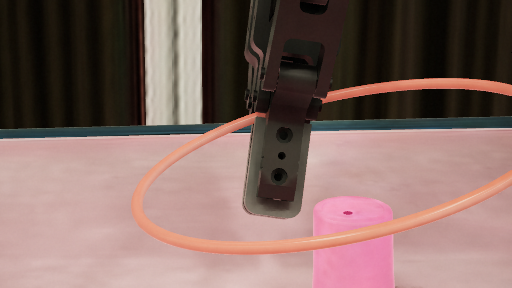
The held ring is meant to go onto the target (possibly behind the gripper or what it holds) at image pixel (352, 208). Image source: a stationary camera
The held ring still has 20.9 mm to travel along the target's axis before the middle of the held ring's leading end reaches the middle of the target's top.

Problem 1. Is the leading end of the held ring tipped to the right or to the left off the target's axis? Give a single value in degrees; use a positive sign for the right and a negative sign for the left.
+13

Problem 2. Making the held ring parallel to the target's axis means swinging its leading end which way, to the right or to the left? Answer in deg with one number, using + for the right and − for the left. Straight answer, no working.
-13

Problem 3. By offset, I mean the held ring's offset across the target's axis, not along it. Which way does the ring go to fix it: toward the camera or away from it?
Away from the camera, 9.4 mm.

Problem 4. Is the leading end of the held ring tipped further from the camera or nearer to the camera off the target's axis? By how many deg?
further, 2°
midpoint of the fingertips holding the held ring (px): (272, 197)
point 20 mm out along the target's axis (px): (354, 154)
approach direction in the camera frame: [-0.01, 0.96, 0.29]
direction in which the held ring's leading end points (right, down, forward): [0.23, 0.93, 0.30]
